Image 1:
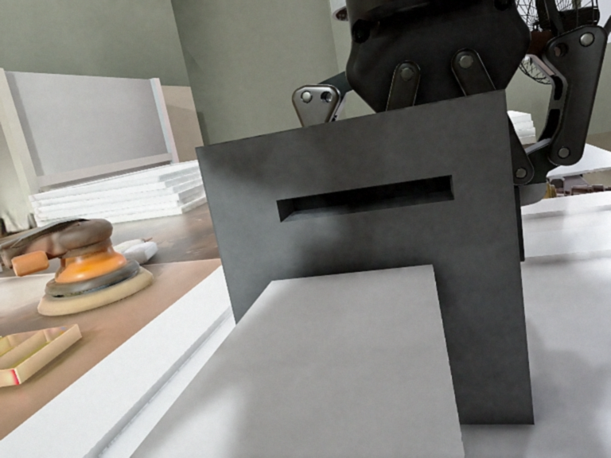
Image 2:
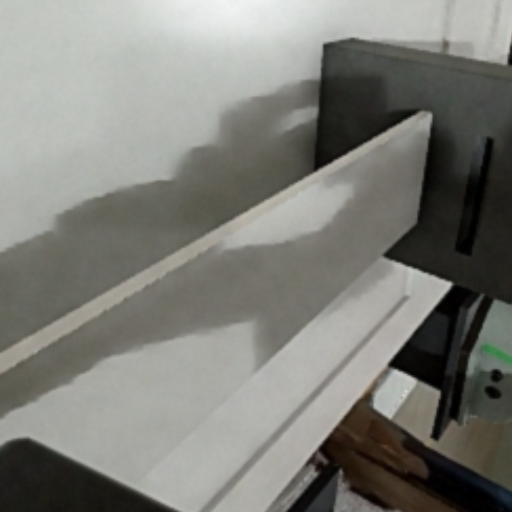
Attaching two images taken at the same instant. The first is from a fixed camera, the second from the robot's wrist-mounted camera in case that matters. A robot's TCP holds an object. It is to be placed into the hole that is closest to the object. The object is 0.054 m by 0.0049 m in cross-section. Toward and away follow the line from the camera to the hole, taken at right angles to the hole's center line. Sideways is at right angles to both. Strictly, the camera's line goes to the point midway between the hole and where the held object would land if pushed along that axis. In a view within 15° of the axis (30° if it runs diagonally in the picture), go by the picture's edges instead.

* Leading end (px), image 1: (349,279)
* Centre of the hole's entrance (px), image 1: (361,200)
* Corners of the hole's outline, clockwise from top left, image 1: (276,200), (451,174), (454,199), (280,222)
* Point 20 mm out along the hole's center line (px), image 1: (352,213)
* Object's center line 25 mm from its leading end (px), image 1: (339,310)
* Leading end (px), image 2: (419,168)
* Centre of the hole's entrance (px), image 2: (473,197)
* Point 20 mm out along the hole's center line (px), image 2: (457,213)
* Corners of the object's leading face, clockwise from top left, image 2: (422,110), (432,112), (416,222), (407,219)
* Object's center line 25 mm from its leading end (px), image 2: (395,187)
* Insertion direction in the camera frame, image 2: [0.54, -0.29, 0.79]
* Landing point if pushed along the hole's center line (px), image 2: (422,166)
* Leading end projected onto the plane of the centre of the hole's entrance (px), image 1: (351,276)
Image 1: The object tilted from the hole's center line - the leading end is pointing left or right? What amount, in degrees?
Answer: 1 degree left
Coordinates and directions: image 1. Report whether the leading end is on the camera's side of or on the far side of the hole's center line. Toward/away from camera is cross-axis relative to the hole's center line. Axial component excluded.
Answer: Far side
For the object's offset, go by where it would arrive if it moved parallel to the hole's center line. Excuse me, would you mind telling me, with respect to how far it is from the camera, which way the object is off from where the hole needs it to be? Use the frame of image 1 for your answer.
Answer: Too far from the camera
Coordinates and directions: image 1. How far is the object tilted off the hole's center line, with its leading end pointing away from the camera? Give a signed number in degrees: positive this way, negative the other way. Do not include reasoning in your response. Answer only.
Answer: +1
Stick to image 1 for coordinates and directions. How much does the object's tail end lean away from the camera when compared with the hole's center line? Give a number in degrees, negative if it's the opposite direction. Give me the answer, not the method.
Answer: -1
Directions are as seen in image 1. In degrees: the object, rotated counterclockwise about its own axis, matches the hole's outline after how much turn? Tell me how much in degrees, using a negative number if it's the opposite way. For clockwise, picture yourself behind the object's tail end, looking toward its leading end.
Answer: 0
